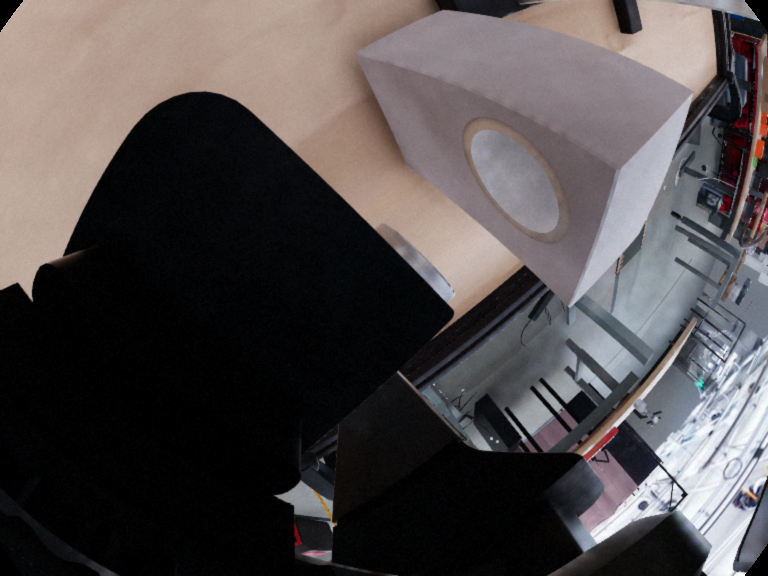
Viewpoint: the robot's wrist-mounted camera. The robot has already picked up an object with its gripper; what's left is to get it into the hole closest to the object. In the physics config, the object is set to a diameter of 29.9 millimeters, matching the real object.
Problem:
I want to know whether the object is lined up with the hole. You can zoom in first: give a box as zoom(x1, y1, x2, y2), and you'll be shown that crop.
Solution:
zoom(340, 80, 610, 350)
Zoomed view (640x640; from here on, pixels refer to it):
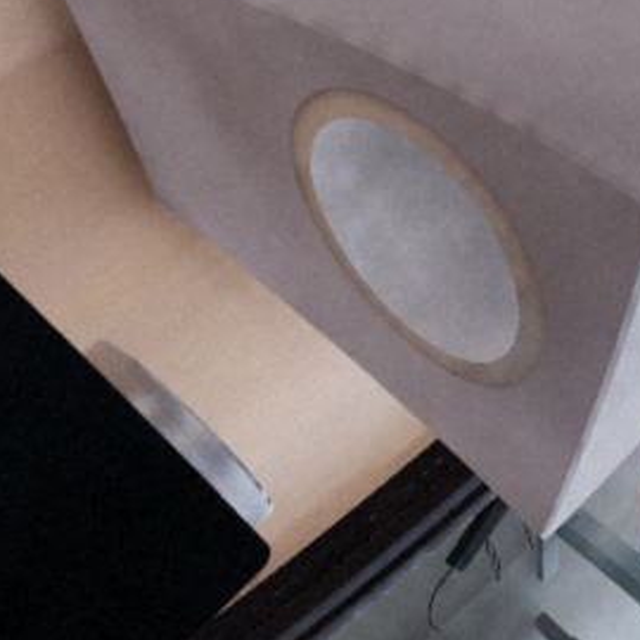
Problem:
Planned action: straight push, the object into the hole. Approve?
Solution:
Not yet. Tilt the object's back end 8° toward the top of the picture, pivoting on its leading end. Shift the object 16 mm to the near side. Then slide it straight in.
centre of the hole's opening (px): (408, 245)
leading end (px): (185, 424)
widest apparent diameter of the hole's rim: 291 px
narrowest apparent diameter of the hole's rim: 135 px
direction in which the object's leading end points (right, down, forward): [0.70, -0.71, -0.03]
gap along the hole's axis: 30 mm
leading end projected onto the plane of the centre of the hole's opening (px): (366, 283)
